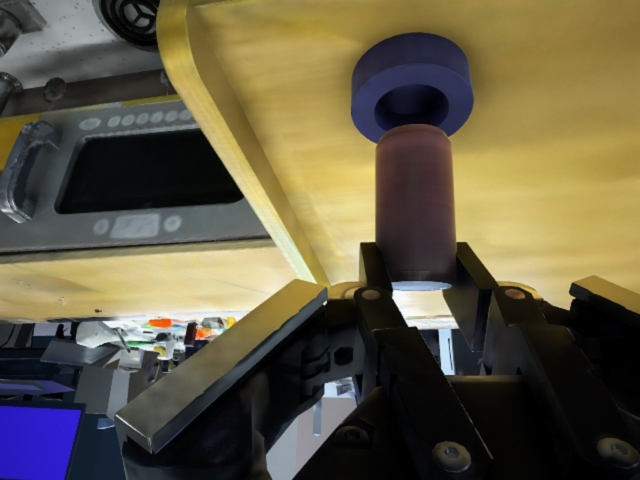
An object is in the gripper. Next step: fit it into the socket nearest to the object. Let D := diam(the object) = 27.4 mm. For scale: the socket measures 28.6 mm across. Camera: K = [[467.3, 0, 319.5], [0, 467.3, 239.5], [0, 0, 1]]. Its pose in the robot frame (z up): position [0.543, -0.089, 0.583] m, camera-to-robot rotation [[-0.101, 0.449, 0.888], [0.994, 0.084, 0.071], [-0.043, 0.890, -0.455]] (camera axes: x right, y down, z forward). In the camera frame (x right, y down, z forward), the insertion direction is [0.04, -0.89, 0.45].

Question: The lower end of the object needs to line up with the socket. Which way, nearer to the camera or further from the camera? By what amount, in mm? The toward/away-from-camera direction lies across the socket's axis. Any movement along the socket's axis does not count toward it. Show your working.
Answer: Leading end at (412, 139), socket at (411, 111)
Gap along the axis ≈ 15.9 mm
Pushed straight in, it lands at (410, 106)
Its miss has a component of 5.4 px nearer to the camera
Scale that way ≈ 1.81 px/mm
Offset = 5.4 / 1.81 = 3.0 mm
So: 3.0 mm further

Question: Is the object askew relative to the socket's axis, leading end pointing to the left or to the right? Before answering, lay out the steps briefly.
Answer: Leading end at (412, 139)
50 mm back along its center line: (415, 274)
If it were straight, that would be at (420, 264)
The difference has a component of 5.2 px to the left
At about 3.11 px/mm, that's 5.2 / 3.11 = 1.7 mm
Its tail end leans asin(1.7 / 50) = 2° that way, so its leading end points to the right
So: right

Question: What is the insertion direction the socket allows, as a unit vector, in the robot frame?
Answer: [0.00, 0.00, -1.00]

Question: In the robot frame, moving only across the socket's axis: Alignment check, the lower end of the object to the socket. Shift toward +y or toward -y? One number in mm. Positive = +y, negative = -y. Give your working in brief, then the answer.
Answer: Move to the right ≈ -0.1 mm, along [-0.31, 0.95, 0.00]
Move further from the camera ≈ 3.0 mm, along [0.95, 0.31, 0.00]
y: -0.1 × 0.95 + 3.0 × 0.31 = 0.8 mm
So: 0.8

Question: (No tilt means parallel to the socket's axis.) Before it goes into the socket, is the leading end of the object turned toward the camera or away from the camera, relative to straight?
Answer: toward

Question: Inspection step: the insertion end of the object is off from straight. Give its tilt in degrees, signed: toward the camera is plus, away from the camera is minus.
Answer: 13°

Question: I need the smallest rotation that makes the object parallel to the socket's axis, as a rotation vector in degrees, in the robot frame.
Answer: [2, -13, 0]
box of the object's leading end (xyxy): [378, 122, 447, 153]
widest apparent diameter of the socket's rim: 76 px
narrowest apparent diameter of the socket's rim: 51 px
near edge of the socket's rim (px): (409, 84)
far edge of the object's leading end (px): (413, 153)
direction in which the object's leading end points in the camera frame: [0.03, -0.97, 0.24]
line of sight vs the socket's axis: 48°
